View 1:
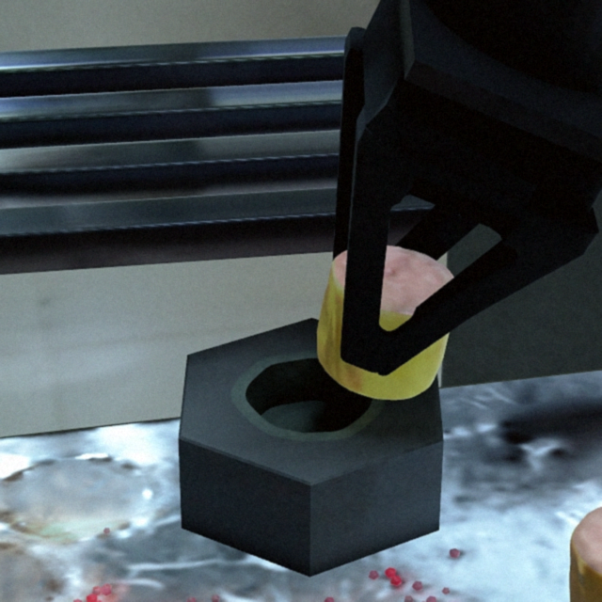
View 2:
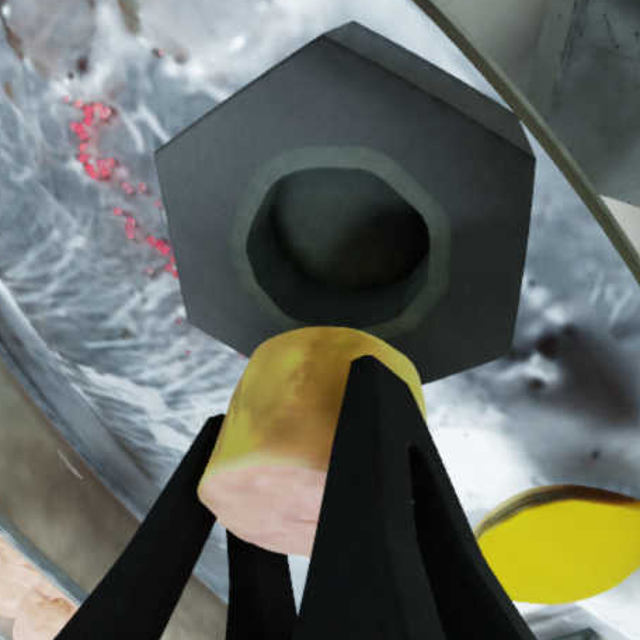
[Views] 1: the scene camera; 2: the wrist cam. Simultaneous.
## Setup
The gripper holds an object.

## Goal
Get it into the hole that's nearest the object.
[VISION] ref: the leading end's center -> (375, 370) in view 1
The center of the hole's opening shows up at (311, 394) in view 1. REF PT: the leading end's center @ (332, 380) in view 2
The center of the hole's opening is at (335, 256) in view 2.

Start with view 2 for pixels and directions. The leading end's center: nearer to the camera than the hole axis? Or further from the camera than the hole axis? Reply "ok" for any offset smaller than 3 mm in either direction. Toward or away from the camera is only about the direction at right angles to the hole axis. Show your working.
View 2: leading end at (332, 380), hole at (335, 256)
View 1: leading end at (375, 370), hole at (311, 394)
Let g be the gap along the axis, d the offset away from view 2's camera, and s the offset to the right in view 2
s ≈ 8.6 mm
In view 2 it looks 23.1 mm out along the axis: 0.52 g + 0.85 d - 0.06 s = 23.1
In view 1 it looks 7.3 mm out along the axis: 0.83 g - 0.43 d + 0.37 s = 7.3
Solving: g = 14.7 mm, d = 18.8 mm
So: further
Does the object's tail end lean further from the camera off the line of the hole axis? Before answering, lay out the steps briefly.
Leading end at (332, 380)
30 mm back along its center line: (309, 512)
If it were straight, that would be at (290, 497)
The difference has a component of 9.5 px further from the camera
At about 3.2 px/mm, that's 9.5 / 3.2 = 3.0 mm
Its tail end leans asin(3.0 / 30) = 6° that way, so its leading end points nearer to the camera
So: yes
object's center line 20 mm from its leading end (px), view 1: (389, 312)
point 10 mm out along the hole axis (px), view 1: (311, 366)
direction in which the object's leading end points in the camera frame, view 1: [-0.17, 0.85, 0.50]
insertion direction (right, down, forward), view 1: [0.00, 0.85, 0.52]
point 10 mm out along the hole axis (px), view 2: (324, 281)
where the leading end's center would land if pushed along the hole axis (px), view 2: (347, 337)
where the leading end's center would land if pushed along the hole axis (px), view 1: (374, 411)
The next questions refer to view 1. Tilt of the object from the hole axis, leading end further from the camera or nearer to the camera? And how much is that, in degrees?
1° nearer
